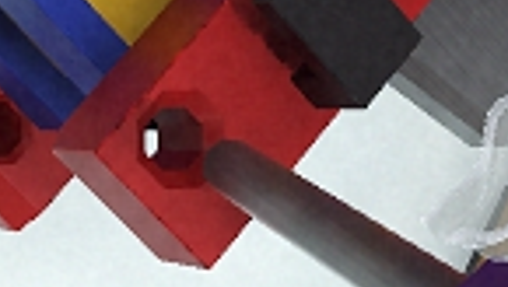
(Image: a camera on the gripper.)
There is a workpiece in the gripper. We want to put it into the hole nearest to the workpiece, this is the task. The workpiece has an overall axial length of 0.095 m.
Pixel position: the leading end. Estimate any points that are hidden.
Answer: (213, 155)
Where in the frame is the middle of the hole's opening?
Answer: (182, 139)
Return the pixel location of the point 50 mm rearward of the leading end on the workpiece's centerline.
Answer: (405, 280)
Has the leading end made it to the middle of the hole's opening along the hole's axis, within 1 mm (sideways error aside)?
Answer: yes
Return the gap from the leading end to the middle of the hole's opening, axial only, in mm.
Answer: 0.6 mm
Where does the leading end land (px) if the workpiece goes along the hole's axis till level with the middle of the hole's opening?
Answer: (211, 155)
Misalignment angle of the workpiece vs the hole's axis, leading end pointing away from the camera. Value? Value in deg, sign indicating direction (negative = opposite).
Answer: 6.6
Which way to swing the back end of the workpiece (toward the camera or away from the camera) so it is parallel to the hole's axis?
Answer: away
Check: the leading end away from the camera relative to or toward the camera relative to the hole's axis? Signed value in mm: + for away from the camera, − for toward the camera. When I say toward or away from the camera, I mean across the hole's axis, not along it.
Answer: 4.0
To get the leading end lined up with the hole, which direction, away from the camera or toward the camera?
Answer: toward
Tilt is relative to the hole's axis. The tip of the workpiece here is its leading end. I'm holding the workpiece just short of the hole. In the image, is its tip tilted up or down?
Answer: Up
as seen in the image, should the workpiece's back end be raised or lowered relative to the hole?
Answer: it should be raised.
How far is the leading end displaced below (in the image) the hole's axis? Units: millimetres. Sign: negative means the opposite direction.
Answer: 1.7
